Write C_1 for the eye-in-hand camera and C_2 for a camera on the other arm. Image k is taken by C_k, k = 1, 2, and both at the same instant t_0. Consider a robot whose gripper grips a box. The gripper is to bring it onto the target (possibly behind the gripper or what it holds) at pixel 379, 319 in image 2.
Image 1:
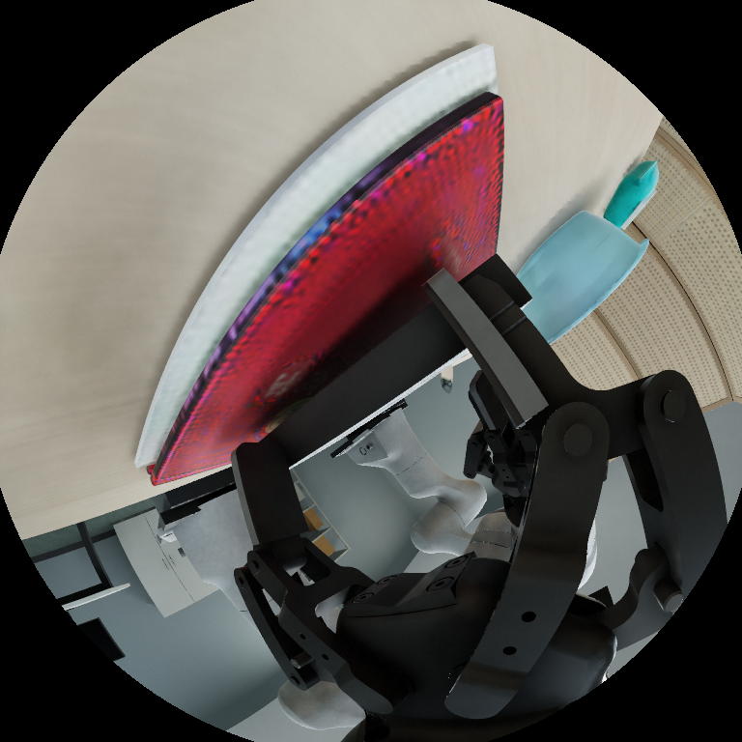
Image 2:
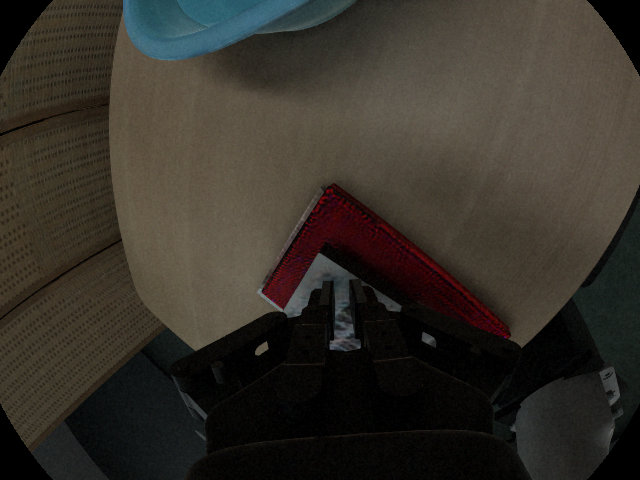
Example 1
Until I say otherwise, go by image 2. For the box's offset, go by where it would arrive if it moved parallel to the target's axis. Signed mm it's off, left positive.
6.8 mm
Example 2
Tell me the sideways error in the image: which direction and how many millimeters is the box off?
Left, 6.8 mm
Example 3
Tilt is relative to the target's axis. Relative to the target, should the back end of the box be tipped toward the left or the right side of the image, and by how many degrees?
Toward the left side, 6 degrees
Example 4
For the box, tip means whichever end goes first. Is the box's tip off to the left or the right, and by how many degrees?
The left, 6°
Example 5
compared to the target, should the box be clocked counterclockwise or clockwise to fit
clockwise
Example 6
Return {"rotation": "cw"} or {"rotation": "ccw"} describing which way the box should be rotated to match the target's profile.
{"rotation": "cw"}
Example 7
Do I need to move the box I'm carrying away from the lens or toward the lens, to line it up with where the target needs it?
I need to move it away from the lens.
